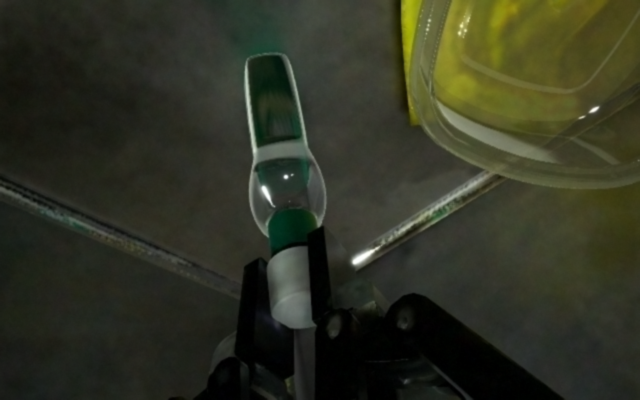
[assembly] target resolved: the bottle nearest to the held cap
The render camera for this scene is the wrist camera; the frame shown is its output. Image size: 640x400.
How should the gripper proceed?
Move the held cap 4 mm away from the camera. Then slide it straight on.
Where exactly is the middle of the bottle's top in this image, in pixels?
(297, 257)
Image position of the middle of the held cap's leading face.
(298, 266)
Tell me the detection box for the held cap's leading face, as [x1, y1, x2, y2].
[266, 245, 329, 284]
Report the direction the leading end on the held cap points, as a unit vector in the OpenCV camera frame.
[-0.17, -0.69, 0.71]
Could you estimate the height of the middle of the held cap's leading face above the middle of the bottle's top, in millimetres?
7 mm
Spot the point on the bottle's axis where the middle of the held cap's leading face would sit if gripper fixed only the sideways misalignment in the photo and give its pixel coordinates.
(300, 272)
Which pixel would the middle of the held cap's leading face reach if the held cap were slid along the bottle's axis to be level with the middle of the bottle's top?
(295, 250)
